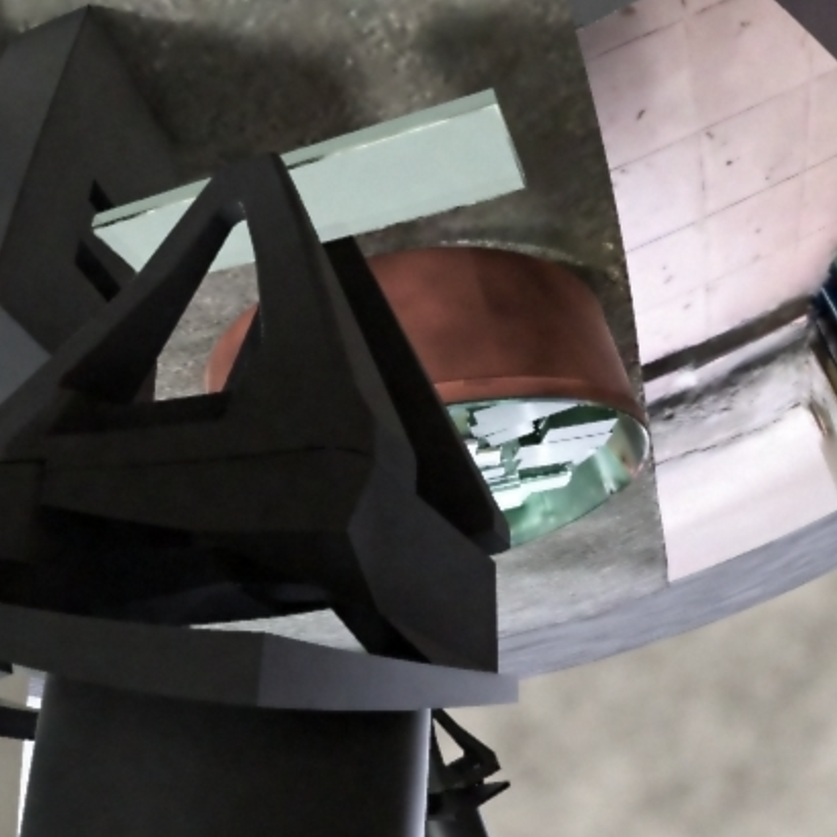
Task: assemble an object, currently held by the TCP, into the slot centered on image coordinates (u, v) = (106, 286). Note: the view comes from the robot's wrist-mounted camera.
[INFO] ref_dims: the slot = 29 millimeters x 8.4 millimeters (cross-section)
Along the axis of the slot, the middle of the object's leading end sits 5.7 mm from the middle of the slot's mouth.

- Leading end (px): (123, 251)
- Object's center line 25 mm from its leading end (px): (206, 228)
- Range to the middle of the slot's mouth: 17.5 cm
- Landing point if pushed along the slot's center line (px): (104, 257)
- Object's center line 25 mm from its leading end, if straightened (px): (215, 227)
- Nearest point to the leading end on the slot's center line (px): (126, 281)
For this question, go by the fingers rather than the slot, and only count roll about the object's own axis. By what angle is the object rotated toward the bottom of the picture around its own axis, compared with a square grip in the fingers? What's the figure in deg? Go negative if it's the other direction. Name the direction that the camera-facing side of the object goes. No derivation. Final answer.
1
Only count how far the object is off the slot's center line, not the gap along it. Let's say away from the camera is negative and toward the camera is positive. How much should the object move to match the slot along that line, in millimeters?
+2.6 mm
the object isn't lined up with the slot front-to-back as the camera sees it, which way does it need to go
forward, toward the camera
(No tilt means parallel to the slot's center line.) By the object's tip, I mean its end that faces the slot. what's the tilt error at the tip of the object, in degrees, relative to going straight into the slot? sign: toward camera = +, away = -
-12°
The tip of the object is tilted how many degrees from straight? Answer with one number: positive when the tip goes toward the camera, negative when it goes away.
-12°
